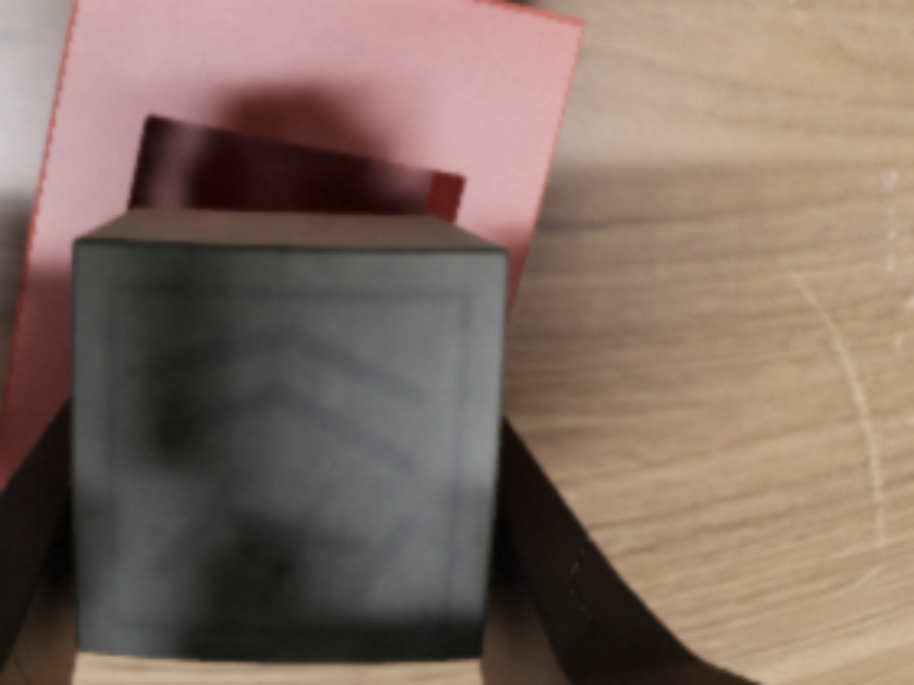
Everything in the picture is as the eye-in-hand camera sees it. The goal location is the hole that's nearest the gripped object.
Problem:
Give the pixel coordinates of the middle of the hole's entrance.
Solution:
[272, 310]

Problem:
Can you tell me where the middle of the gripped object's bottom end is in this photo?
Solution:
[281, 372]

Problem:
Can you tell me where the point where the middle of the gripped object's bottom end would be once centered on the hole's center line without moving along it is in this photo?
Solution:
[278, 329]

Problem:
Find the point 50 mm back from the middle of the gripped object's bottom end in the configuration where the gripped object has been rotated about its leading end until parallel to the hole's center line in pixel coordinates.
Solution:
[327, 537]

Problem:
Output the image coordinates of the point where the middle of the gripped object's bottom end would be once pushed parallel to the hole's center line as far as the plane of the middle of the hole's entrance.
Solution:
[275, 352]

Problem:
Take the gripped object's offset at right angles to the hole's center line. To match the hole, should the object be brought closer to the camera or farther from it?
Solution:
Closer

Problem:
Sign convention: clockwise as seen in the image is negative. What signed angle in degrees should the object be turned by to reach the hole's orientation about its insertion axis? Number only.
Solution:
-10

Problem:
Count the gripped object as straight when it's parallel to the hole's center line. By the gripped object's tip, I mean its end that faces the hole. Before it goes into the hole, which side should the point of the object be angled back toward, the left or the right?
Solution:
It should be angled back toward the left.

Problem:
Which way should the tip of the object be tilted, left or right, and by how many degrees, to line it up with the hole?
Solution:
Left, 3 degrees

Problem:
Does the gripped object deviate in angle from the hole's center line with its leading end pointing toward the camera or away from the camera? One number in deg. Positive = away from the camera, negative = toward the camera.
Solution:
13

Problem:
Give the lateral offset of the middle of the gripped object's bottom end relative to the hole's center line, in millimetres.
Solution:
8.3 mm
